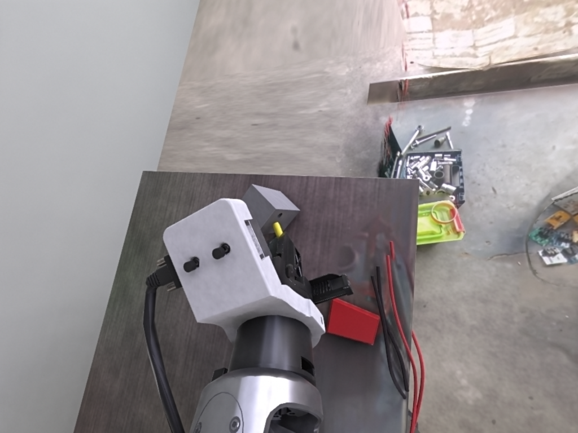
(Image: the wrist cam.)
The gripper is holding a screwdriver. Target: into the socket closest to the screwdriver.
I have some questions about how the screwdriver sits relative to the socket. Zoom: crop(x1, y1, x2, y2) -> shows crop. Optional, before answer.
crop(240, 180, 340, 280)
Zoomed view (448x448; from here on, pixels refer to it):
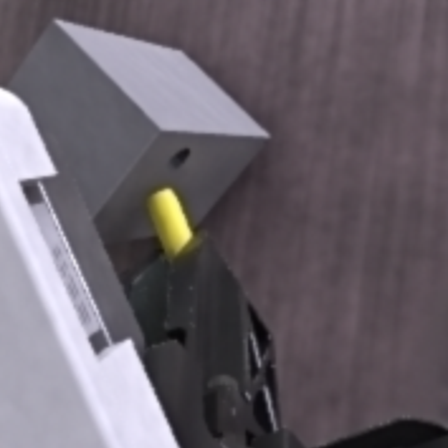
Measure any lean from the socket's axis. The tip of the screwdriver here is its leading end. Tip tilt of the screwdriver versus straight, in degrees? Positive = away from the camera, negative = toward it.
-9°
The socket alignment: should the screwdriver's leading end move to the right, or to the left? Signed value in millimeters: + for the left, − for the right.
-10.1
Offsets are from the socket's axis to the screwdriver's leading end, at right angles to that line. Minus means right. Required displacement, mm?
-10.1 mm
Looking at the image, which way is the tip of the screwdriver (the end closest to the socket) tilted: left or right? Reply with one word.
right
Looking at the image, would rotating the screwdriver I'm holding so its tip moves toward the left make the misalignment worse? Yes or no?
No
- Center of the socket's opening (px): [177, 160]
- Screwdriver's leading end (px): [159, 194]
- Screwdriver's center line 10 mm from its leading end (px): [172, 228]
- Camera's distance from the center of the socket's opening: 21.9 cm
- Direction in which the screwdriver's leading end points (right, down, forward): [-0.37, -0.91, 0.18]
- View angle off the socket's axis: 69 deg
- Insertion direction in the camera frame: [-0.67, -0.67, 0.32]
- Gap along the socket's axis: 3.6 mm
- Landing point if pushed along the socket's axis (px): [150, 185]
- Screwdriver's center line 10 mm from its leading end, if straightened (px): [183, 219]
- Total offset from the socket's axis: 10.1 mm
